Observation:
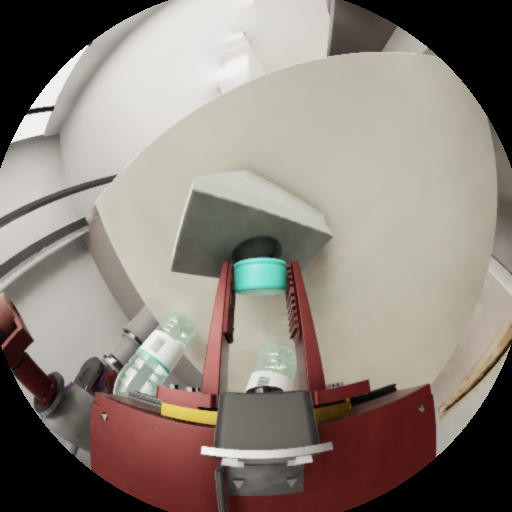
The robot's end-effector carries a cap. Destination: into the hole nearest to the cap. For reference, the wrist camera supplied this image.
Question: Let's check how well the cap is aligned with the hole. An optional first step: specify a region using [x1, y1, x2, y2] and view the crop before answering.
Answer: [200, 210, 310, 320]
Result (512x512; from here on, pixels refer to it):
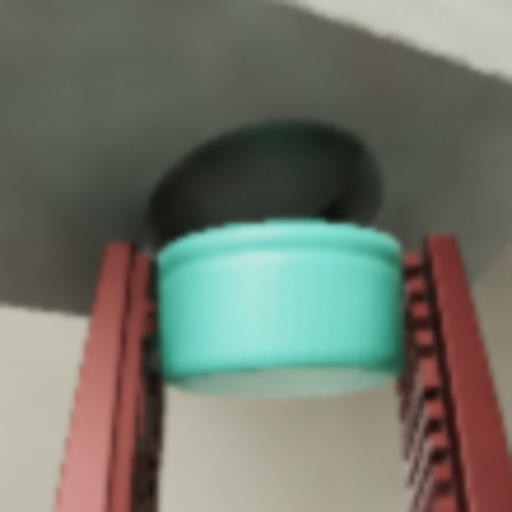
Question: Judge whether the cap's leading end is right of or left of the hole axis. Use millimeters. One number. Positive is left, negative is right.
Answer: 0.0
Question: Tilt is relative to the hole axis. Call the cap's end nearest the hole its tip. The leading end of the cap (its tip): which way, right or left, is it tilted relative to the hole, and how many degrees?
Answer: Right, 14°
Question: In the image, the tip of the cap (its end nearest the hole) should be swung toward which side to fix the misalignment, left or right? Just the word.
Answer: left
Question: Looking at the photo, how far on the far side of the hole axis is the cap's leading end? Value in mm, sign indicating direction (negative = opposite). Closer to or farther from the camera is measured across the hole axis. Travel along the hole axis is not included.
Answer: -0.5
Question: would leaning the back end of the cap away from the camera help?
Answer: no
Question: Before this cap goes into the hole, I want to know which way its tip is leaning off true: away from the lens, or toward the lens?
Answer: Toward the lens
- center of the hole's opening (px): x=266, y=213
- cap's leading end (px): x=280, y=259
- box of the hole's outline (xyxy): [144, 120, 383, 290]
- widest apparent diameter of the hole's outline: 246 px
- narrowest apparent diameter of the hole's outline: 160 px
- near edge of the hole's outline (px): x=240, y=128
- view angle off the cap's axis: 74 deg
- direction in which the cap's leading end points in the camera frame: [-0.03, -0.95, 0.32]
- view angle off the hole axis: 50 deg
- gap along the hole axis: 9.1 mm
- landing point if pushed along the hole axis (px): x=265, y=211
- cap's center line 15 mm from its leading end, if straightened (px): x=307, y=349
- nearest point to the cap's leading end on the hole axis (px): x=280, y=262
